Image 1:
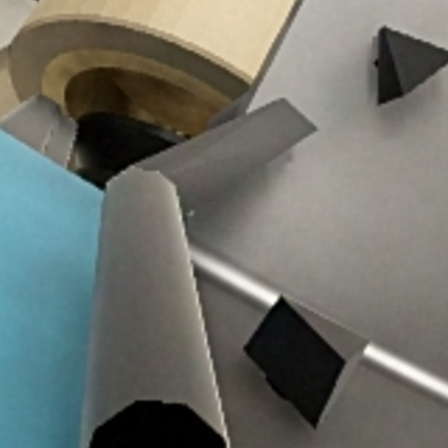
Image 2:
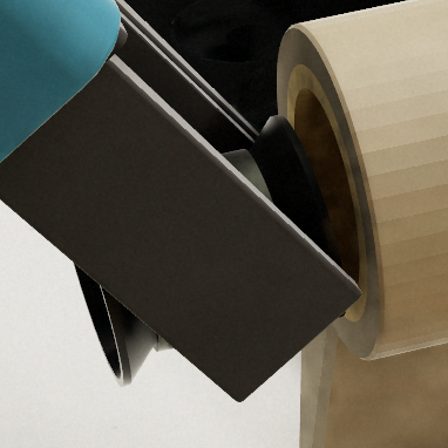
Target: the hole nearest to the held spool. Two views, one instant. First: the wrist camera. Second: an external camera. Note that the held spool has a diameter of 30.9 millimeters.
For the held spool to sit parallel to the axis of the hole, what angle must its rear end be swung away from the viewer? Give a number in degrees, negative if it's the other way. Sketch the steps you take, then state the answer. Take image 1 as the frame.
If it were straight, the held spool would be seen about 65° from end-on
It's seen about 71° from end-on
Its rear end leans 71 - 65 = 6° away from the viewer, so its leading end points toward the viewer
So: -6

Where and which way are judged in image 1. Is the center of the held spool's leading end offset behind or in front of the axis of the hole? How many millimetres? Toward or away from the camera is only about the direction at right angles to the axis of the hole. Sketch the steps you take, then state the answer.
Image 1: leading end at [172, 176], hole at [164, 141]
Image 2: leading end at [310, 215], hole at [326, 192]
Let g be the gap along the axis, d the offset away from image 1's camera, and s the offset to the right in image 1
s ≈ 3.3 mm
In image 1 it looks 3.9 mm out along the axis: 0.9 g + 0.44 d - 0.01 s = 3.9
In image 2 it looks 2.7 mm across the axis (down is positive): 0.91 d + 0.4 s = 2.7
Solving: g = 3.6 mm, d = 1.5 mm
So: behind, 1.5 mm
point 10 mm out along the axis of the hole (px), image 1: [134, 199]
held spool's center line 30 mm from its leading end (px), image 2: [115, 276]
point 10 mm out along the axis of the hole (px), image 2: [261, 207]
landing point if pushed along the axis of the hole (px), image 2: [333, 210]
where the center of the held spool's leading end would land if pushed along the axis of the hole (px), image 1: [183, 155]

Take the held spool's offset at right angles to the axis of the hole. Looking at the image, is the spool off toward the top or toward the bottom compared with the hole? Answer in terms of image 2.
It's off toward the bottom of the image.

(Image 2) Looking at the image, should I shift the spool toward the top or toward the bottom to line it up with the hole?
Shift it toward the top of the image.
